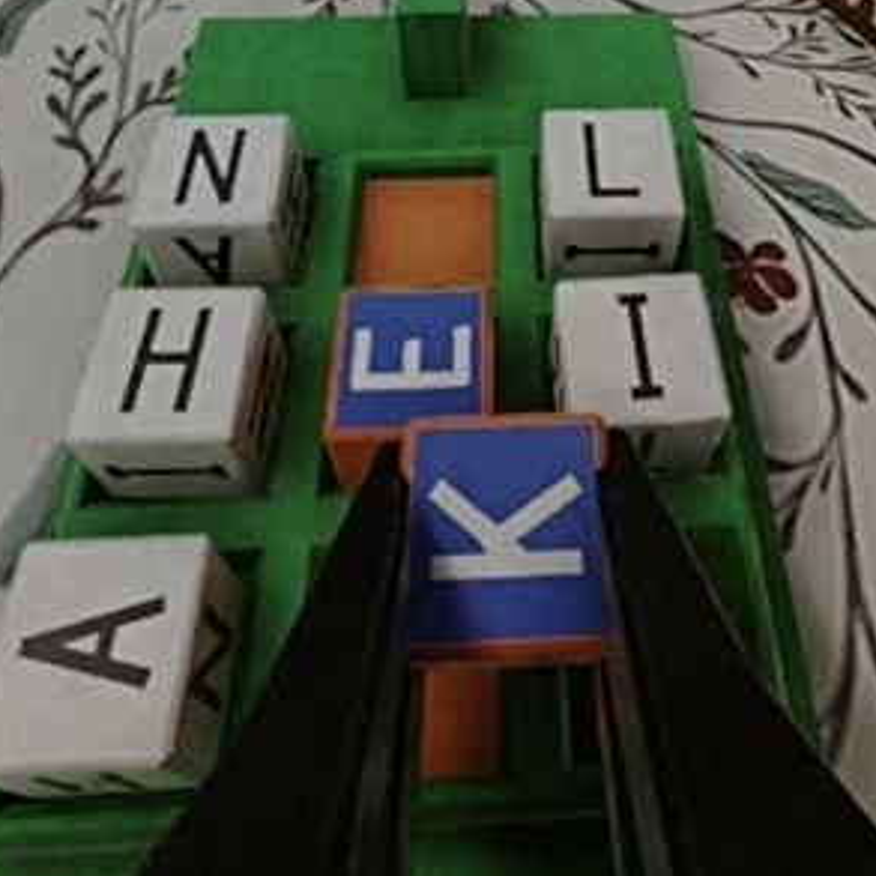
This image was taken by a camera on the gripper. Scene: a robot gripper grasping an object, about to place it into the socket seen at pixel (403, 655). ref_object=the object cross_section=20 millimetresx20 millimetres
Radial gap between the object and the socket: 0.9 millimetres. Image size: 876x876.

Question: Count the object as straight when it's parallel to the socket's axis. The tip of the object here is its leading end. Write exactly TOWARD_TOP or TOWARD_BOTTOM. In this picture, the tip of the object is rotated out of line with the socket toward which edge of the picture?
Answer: TOWARD_TOP
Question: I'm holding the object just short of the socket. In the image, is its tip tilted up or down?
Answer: Up
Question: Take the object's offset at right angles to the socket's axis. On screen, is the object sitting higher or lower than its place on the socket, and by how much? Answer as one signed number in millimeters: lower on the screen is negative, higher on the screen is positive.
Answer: +6.7 mm
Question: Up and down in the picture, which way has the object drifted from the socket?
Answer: Up
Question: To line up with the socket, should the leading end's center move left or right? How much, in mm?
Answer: Left, 11.6 mm
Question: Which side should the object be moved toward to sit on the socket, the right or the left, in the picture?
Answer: left
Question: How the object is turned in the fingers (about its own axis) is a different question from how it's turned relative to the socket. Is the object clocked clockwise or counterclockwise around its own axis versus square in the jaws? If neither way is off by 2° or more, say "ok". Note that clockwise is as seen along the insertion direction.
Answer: ok
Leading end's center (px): (506, 557)
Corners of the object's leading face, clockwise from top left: (418, 462), (590, 455), (603, 662), (409, 673)
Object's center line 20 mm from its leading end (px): (506, 525)
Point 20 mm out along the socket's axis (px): (387, 613)
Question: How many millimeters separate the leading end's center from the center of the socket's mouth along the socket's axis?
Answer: Can't tell exactly when looking along the axis: about 2 to 16 mm. A side view would help.
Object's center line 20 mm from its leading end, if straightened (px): (506, 495)
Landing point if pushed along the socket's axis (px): (505, 589)
